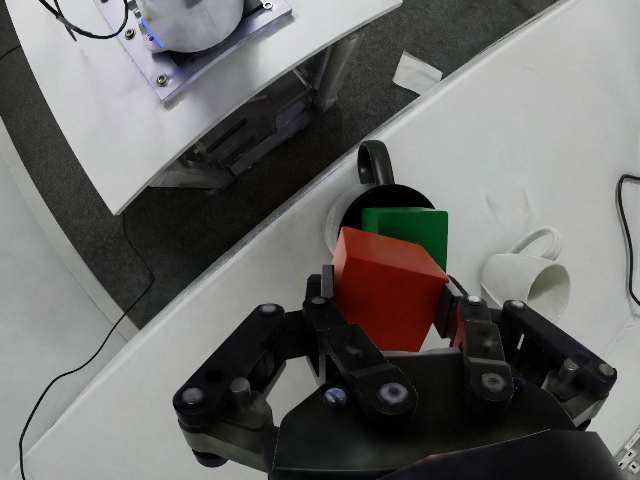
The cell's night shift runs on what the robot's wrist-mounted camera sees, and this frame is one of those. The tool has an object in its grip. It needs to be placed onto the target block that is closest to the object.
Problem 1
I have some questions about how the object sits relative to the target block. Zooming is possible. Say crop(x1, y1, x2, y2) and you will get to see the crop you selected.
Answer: crop(240, 140, 490, 390)
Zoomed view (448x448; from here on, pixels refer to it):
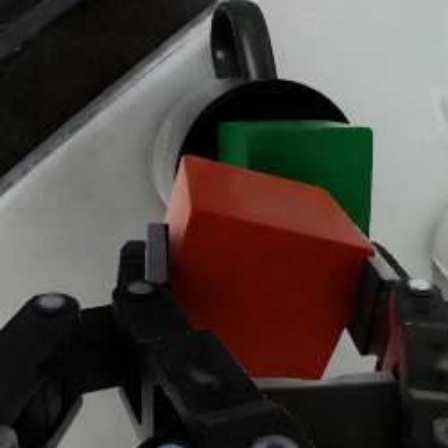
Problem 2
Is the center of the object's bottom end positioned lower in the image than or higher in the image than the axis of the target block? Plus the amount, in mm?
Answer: lower, 11.4 mm
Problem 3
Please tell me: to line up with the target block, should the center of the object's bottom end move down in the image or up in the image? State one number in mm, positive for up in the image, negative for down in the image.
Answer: 11.4
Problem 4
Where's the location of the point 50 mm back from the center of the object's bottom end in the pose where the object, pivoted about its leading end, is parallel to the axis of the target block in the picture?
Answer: (283, 288)
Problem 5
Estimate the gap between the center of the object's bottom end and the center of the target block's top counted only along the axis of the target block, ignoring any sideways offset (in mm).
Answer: 10.5 mm
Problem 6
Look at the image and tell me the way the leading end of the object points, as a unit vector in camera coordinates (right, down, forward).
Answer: [0.02, -0.31, 0.95]
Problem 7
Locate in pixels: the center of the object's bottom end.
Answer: (235, 238)
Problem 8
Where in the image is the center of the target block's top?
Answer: (313, 196)
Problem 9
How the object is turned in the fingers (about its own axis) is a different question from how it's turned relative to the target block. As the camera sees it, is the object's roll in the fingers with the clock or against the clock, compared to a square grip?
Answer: with the clock
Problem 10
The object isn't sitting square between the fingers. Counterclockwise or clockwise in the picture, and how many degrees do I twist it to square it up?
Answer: Counterclockwise, 13.3°
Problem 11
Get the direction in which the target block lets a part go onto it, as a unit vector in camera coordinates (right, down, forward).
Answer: [-0.09, -0.16, 0.98]
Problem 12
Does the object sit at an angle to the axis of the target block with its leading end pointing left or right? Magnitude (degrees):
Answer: right, 6.6°
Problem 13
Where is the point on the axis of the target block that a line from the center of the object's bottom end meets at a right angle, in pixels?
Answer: (324, 202)
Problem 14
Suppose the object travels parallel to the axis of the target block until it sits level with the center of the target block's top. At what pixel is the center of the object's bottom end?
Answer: (227, 230)
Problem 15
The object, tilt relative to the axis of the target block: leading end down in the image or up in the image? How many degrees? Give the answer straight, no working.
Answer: up, 8.9°
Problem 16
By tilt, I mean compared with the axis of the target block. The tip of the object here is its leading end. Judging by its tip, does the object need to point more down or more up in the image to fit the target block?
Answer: down
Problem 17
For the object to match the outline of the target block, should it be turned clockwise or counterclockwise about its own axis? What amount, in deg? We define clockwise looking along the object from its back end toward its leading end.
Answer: counterclockwise, 14.9°
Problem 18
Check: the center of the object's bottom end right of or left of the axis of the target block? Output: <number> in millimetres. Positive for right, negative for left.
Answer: -31.9
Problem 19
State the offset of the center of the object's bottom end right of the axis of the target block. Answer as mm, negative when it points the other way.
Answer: -31.9
